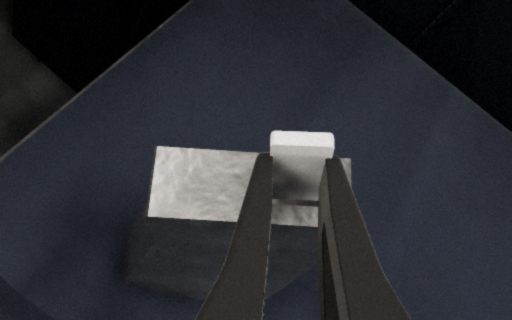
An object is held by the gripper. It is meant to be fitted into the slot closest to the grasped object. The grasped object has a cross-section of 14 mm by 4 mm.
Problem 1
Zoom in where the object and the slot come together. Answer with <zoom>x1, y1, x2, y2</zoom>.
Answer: <zoom>230, 140, 360, 270</zoom>
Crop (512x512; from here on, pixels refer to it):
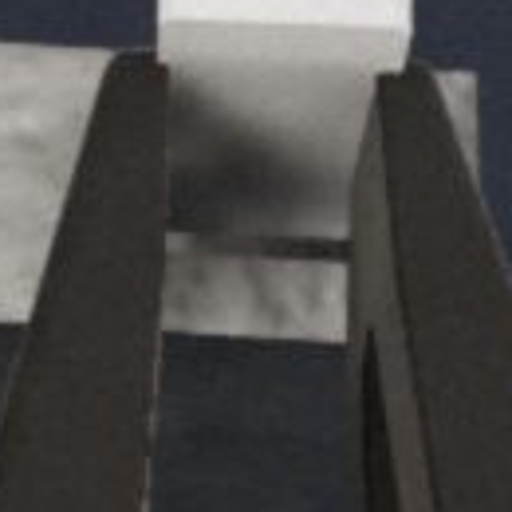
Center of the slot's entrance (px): [245, 195]
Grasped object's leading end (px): [256, 208]
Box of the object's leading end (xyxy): [150, 177, 361, 239]
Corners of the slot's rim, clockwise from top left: [110, 126], [381, 143], [382, 265], [104, 247]
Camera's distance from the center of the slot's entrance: 14.6 cm
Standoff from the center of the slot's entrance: 2.1 mm
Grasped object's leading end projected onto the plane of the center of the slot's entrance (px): [252, 218]
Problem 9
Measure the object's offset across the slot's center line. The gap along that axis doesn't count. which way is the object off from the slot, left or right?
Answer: right
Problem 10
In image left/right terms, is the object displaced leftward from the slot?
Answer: No
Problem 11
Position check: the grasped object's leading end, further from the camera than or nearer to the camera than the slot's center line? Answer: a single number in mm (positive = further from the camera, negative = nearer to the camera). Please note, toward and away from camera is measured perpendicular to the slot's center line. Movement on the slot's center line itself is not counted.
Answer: -1.5
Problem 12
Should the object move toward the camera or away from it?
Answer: away
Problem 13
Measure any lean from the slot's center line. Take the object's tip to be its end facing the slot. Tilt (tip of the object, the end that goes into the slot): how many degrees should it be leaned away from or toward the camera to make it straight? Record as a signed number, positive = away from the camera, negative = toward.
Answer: 4°
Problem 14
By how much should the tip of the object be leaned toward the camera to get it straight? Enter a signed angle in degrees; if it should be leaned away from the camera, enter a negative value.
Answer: -4°
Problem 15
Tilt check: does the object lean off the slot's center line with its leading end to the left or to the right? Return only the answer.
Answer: Right
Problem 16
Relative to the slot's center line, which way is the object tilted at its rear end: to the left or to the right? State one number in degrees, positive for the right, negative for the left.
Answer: -5
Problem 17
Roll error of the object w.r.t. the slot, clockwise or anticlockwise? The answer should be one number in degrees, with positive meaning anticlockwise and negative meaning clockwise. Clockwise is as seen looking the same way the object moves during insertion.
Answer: 0
